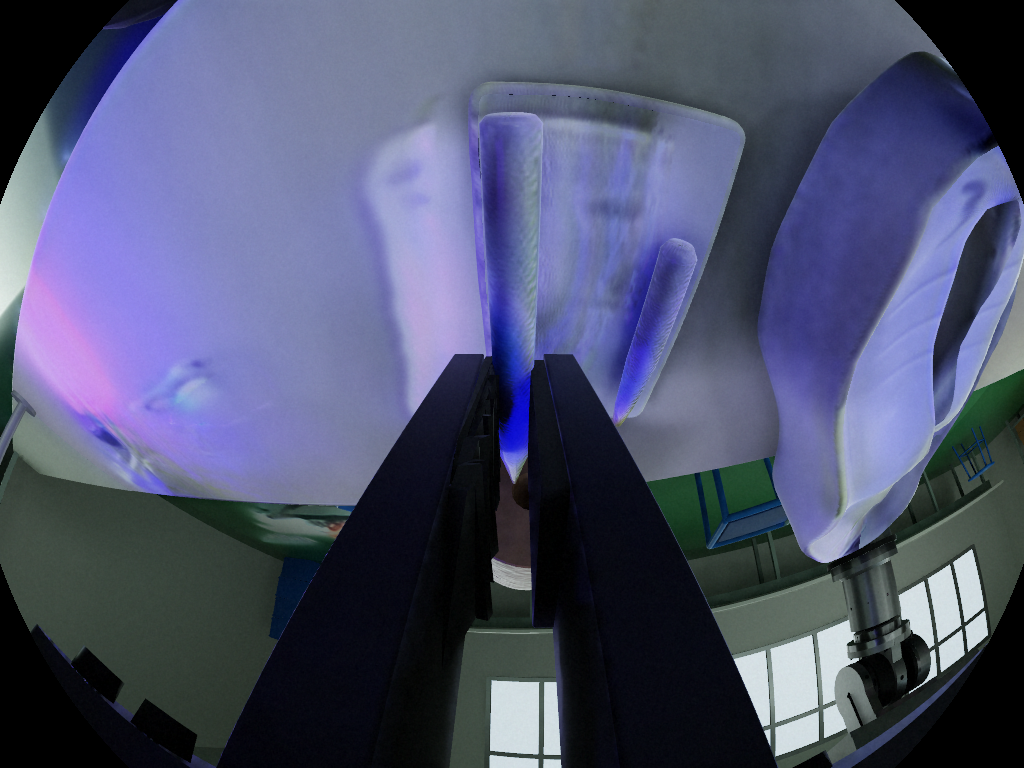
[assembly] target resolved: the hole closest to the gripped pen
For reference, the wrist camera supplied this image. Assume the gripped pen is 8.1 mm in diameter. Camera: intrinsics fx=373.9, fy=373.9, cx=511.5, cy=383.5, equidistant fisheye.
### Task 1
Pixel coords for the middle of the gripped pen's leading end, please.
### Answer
(514, 482)

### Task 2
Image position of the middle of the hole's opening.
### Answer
(532, 490)

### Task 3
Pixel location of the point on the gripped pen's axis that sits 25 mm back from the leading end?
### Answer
(513, 440)

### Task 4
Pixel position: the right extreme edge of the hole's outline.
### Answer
(554, 492)

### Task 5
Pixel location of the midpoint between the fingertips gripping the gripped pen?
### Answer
(513, 416)

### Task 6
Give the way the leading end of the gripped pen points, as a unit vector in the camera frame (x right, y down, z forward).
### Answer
[0.01, 0.65, 0.76]

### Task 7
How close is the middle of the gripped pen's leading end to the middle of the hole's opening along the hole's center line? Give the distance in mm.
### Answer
1 mm

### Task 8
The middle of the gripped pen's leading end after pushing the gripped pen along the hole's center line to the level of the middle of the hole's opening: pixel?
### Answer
(514, 483)

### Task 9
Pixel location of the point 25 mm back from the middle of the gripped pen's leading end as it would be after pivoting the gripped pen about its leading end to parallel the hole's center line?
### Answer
(515, 442)

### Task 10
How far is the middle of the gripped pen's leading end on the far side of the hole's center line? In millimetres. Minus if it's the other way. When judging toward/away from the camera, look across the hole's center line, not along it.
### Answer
2

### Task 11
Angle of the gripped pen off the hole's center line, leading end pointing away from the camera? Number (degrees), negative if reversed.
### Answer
-1

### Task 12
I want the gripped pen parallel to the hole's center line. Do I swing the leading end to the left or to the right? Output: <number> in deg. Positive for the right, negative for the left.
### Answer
-1

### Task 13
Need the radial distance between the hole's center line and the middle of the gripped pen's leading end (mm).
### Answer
6

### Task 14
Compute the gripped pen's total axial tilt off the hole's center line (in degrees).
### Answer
2
